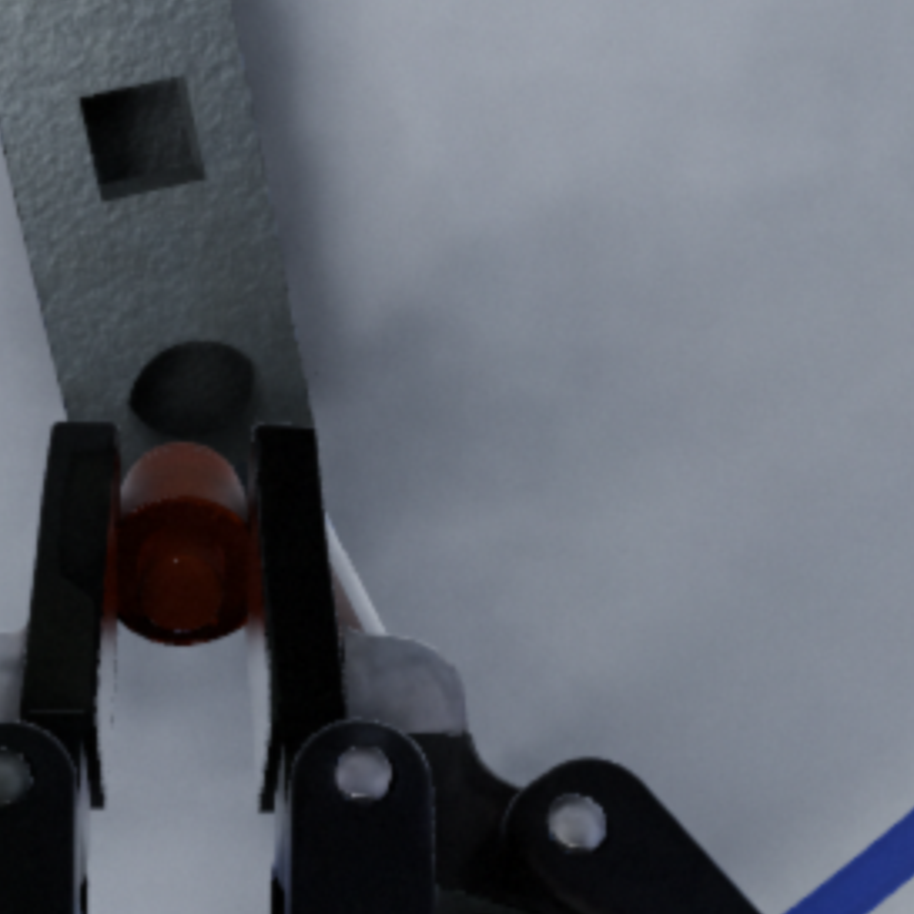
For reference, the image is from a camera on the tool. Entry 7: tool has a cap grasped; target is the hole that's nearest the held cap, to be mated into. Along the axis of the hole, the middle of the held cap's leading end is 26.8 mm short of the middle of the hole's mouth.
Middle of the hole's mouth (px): x=201, y=410
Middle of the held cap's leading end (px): x=181, y=496
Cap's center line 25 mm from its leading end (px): x=181, y=582
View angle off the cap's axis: 22°
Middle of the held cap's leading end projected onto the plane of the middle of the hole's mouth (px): x=164, y=427
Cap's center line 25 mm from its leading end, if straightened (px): x=204, y=584
